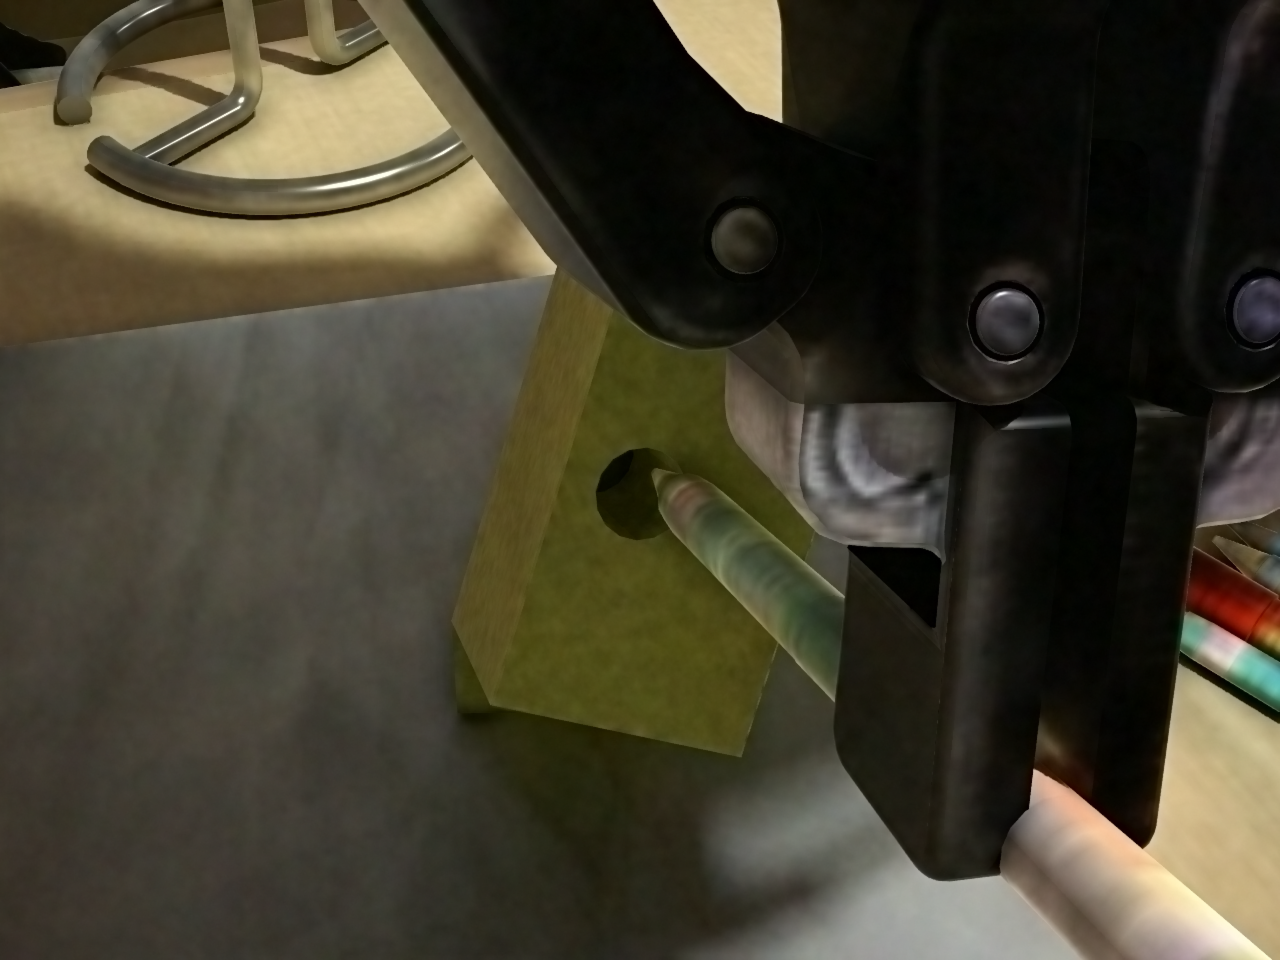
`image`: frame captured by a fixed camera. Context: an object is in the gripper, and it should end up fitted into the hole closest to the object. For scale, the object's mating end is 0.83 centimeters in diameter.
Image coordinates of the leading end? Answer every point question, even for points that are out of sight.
(655, 472)

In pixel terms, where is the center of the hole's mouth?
(641, 494)

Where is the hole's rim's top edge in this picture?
(641, 447)

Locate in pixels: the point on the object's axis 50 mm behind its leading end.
(774, 585)

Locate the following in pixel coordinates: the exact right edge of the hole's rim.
(687, 491)

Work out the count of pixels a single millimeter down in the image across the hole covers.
6.8

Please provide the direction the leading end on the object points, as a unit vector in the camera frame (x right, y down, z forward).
[-0.26, -0.26, 0.93]

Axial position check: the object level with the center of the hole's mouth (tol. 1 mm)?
yes

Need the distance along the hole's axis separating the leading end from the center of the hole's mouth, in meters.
0.000 m

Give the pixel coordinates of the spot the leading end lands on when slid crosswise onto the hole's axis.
(641, 494)

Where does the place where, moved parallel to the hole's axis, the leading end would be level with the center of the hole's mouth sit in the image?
(655, 472)

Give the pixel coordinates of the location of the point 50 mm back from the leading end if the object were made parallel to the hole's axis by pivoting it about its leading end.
(774, 565)

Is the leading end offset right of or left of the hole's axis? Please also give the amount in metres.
right, 0.002 m

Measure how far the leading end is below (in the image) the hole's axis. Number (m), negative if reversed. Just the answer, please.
-0.003

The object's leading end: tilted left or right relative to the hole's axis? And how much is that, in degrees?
0°

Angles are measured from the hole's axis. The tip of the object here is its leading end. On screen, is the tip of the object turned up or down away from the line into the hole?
up

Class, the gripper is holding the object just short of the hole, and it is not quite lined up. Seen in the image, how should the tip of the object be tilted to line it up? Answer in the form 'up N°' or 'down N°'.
down 3°
